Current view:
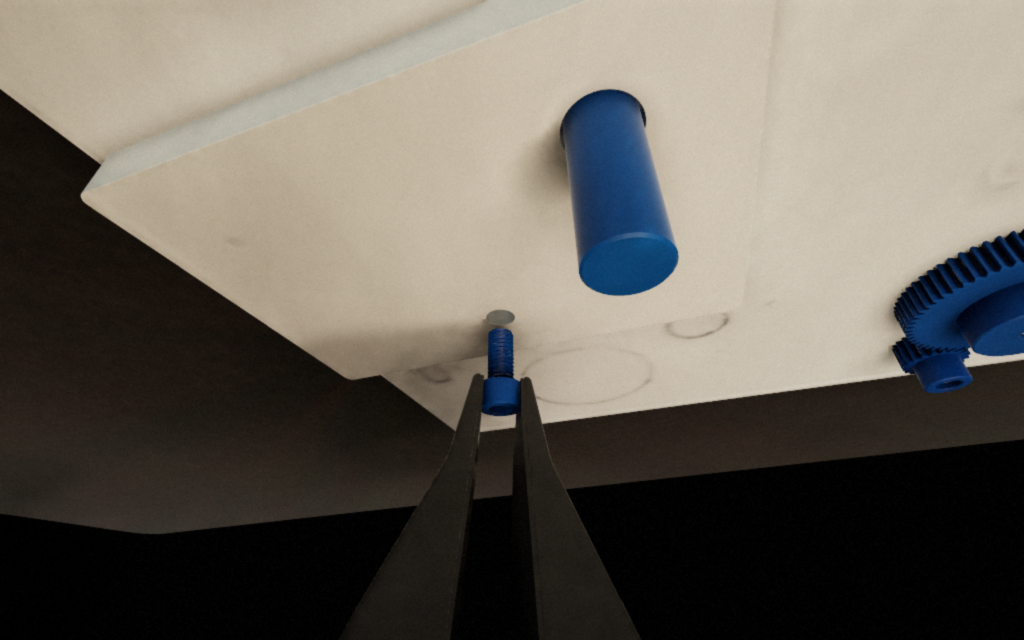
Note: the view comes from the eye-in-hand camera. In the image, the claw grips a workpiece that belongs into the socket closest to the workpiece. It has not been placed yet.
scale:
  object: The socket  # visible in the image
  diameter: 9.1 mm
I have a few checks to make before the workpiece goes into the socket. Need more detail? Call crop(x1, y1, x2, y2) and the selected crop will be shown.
crop(410, 290, 560, 440)
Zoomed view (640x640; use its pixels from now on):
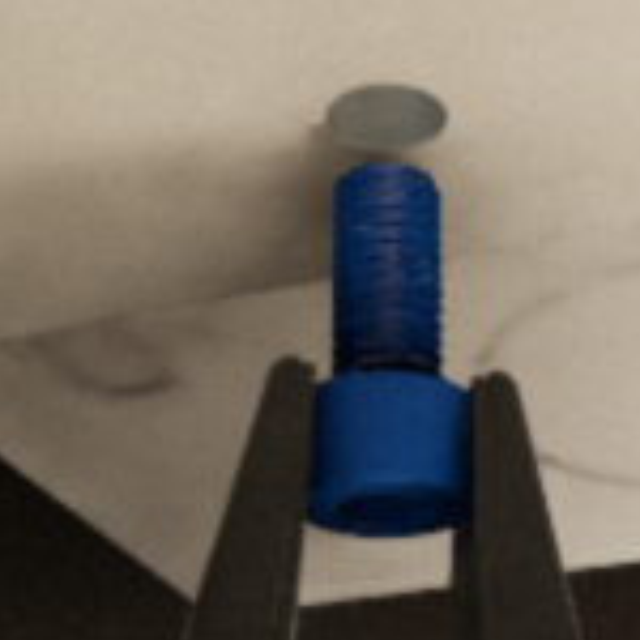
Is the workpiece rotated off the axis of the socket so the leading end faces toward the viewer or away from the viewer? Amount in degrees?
4° toward
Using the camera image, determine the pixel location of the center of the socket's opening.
[386, 119]
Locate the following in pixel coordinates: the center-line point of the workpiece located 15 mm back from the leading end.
[387, 374]
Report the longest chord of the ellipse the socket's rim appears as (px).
119
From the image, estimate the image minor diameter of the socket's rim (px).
65
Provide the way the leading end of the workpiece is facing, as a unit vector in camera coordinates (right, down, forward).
[-0.01, -0.87, 0.49]
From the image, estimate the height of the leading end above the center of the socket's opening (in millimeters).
6.4
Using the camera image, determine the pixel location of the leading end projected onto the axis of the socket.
[386, 190]
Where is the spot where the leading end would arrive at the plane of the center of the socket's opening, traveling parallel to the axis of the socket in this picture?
[388, 117]
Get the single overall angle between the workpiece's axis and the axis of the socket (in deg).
4
